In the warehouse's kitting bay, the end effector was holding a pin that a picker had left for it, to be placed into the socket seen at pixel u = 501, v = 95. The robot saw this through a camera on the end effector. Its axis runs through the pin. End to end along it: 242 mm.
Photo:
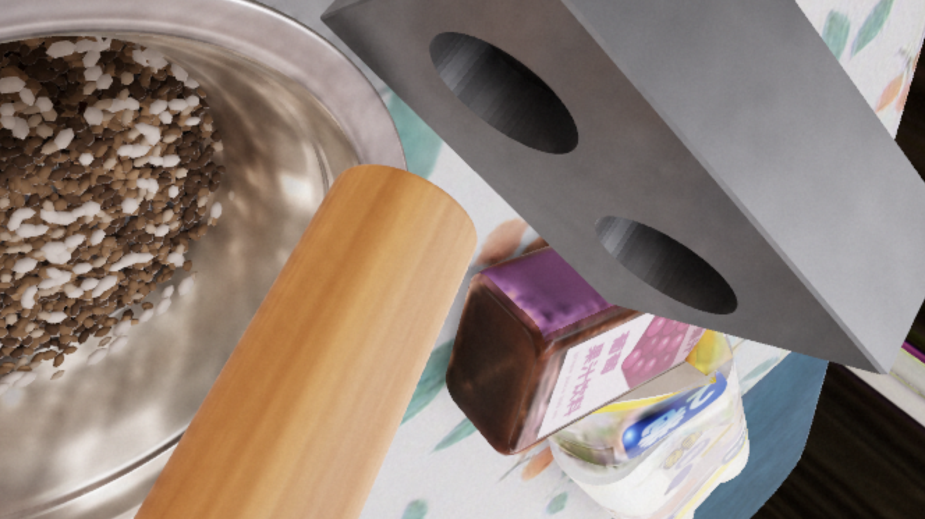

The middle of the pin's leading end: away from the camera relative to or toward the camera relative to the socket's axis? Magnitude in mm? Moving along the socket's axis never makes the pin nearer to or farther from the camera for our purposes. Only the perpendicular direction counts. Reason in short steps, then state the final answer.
Leading end at [406, 212], socket at [501, 95]
Gap along the axis ≈ 20.1 mm
Pushed straight in, it lands at [474, 125]
Its miss has a component of 40.2 px away from the camera
Scale that way ≈ 2.14 px/mm
Offset = 40.2 / 2.14 = 18.8 mm
=> 18.8 mm away
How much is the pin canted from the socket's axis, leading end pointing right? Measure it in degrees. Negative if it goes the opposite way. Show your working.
Leading end at [406, 212]
50 mm back along its center line: [258, 500]
If it were straight, that would be at [207, 471]
The difference has a component of 55.2 px right
At about 7.01 px/mm, that's 55.2 / 7.01 = 7.9 mm
Its back end leans asin(7.9 / 50) = 9° that way, so its leading end points left
=> -9
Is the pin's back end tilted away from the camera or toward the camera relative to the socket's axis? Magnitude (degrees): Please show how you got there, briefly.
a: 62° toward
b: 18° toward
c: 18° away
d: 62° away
If it were straight, the pin would be seen about 78° from end-on
It's seen about 60° from end-on
Its back end leans 78 - 60 = 18° toward the camera, so its leading end points away from the camera
=> b
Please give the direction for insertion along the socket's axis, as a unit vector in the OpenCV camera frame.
[0.57, -0.75, 0.34]
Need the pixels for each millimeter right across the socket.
6.3
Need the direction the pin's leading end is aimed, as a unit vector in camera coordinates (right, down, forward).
[0.34, -0.72, 0.61]
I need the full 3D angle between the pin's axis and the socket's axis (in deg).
21
